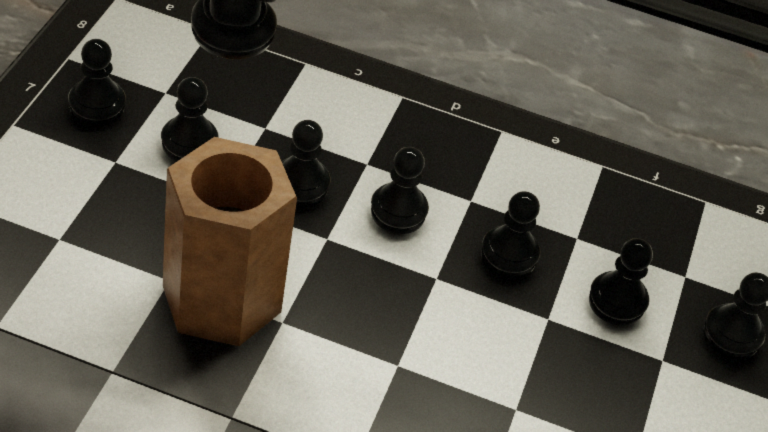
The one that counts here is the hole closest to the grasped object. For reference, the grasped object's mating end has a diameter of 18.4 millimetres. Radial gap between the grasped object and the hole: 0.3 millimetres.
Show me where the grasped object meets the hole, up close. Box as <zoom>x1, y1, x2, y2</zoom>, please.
<zoom>10, 0, 350, 340</zoom>
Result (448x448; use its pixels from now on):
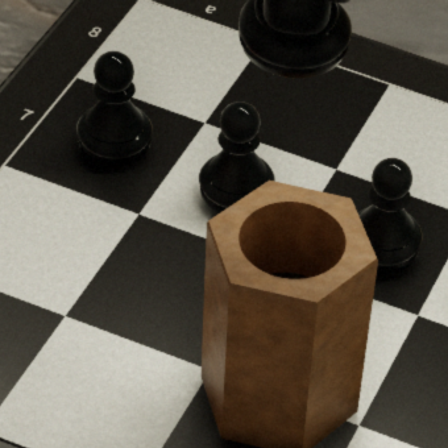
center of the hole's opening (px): [292, 239]
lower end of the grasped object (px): [293, 45]
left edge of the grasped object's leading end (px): [239, 39]
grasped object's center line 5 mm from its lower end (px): [295, 21]
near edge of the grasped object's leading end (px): [290, 80]
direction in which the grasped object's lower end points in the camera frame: [-0.15, 0.68, 0.72]
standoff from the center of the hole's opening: 40 mm
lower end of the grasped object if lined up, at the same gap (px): [307, 70]
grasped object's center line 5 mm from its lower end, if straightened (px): [295, 22]
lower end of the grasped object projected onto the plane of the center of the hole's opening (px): [280, 215]
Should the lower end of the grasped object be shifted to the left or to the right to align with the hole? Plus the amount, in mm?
3 mm right
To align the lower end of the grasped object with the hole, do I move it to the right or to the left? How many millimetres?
3 mm right
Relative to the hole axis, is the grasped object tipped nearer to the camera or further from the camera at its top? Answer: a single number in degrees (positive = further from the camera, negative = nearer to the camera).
1
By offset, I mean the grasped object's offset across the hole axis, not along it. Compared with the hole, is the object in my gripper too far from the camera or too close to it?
It's too far from the camera.
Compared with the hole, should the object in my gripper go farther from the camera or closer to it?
It should go closer to the camera.
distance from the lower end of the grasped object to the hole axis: 6 mm
